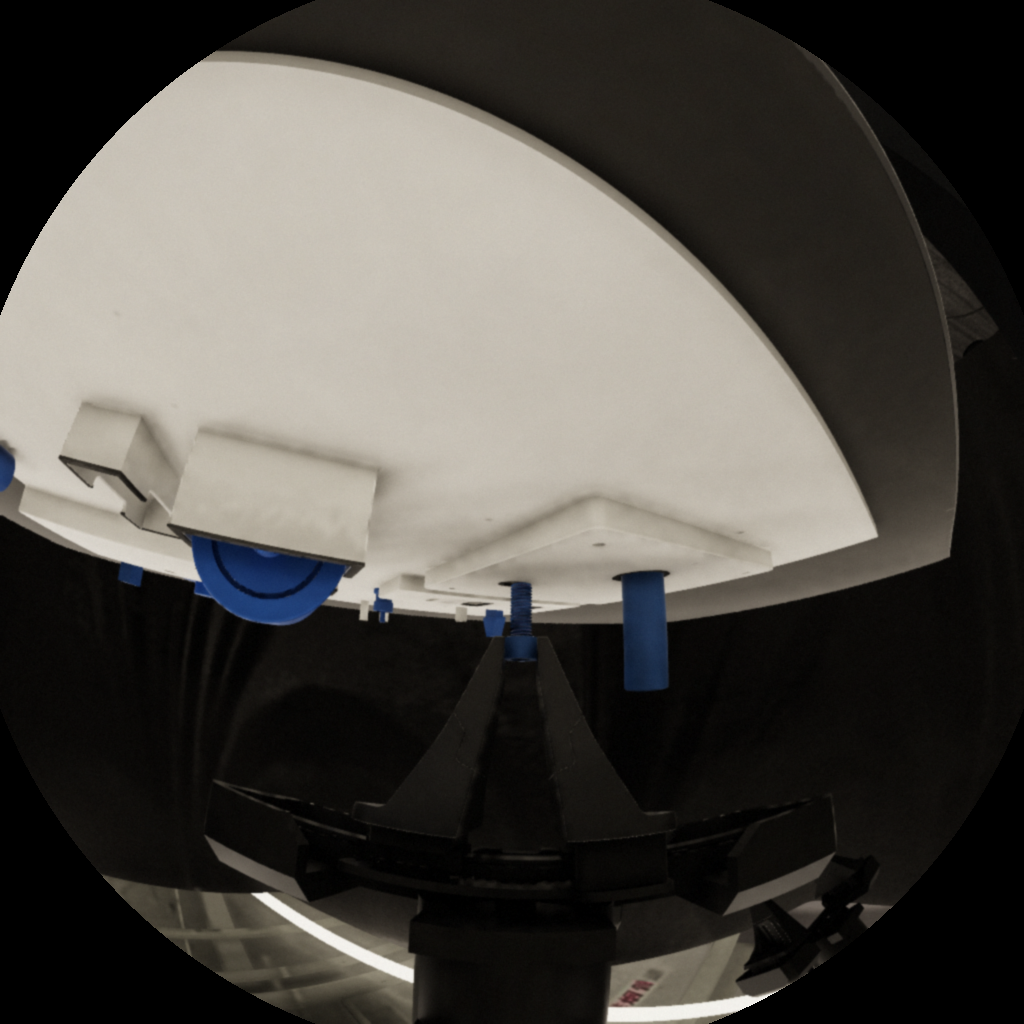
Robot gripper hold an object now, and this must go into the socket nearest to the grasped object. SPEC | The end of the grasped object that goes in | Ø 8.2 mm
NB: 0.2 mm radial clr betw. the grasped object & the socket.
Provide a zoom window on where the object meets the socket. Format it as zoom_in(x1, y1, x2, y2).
zoom_in(470, 560, 570, 660)
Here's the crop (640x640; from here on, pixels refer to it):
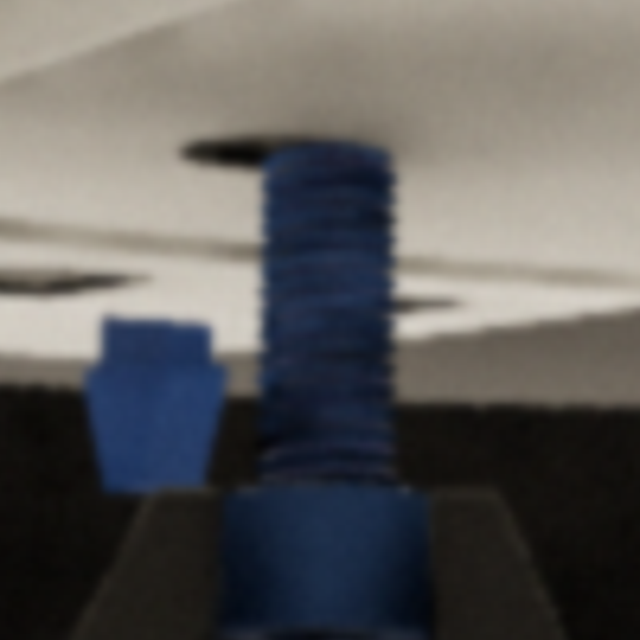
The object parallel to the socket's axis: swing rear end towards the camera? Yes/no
no
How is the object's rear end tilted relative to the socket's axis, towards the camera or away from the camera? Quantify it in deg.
towards, 8.0°
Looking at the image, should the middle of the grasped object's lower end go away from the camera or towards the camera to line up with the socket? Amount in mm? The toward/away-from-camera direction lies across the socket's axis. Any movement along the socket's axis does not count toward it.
Hard to tell from this view: somewhere between 3.0 mm away and 14.0 mm away. A closer look or another angle would help.
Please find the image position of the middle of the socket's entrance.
(282, 155)
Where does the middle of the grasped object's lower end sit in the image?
(329, 162)
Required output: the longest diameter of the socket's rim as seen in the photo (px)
142 px
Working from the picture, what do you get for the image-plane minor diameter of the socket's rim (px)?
23 px
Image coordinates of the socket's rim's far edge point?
(283, 166)
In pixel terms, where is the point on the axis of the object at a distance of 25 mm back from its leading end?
(328, 578)
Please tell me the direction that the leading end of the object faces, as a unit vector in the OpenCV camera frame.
[0.01, -0.88, 0.47]
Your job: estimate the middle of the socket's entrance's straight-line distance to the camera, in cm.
15.0 cm
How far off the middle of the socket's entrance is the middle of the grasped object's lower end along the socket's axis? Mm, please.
1.2 mm
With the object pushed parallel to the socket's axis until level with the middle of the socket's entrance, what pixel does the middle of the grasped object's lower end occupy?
(329, 142)
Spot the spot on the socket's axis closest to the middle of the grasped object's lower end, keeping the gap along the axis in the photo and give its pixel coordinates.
(282, 174)
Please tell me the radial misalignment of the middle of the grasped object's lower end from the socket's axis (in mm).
5.7 mm
